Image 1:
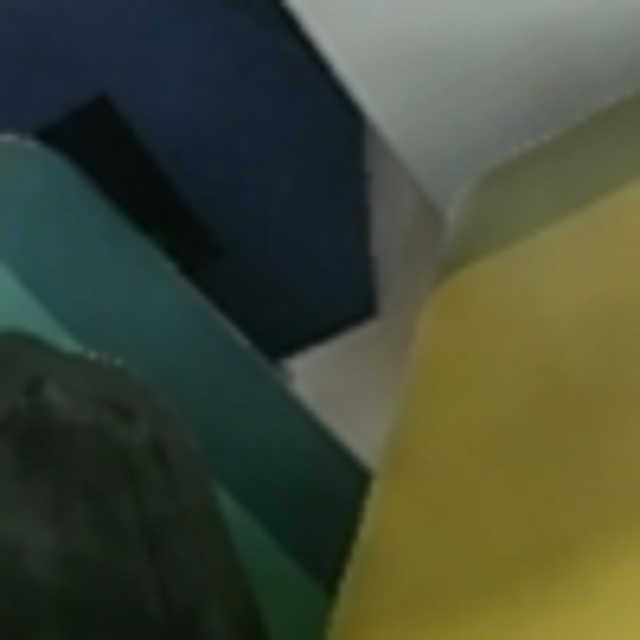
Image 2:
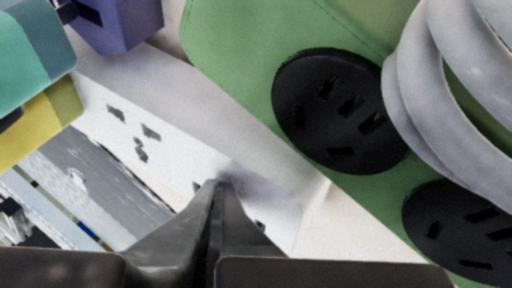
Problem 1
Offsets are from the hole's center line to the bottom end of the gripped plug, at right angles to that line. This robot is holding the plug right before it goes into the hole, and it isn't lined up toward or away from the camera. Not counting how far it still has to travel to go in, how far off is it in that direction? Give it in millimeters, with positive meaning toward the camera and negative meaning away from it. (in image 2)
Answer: -8.6 mm

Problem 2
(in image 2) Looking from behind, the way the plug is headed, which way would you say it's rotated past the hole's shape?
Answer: Counterclockwise.

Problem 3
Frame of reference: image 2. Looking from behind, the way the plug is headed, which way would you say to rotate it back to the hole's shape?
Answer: Clockwise.

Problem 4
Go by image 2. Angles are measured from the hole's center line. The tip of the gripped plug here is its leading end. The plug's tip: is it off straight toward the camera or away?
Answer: Away, by 5°.

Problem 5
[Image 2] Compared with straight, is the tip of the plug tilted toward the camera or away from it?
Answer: The tip is tilted 5° away from the camera.

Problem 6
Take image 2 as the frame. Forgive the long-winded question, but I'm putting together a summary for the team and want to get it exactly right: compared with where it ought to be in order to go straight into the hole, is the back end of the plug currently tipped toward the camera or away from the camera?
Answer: Toward

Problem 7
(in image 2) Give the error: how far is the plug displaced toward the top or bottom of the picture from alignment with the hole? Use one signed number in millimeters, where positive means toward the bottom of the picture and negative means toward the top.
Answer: -5.5 mm

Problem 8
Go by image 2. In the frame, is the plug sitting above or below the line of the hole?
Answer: Above

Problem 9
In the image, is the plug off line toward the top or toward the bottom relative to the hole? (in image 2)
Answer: Toward the top
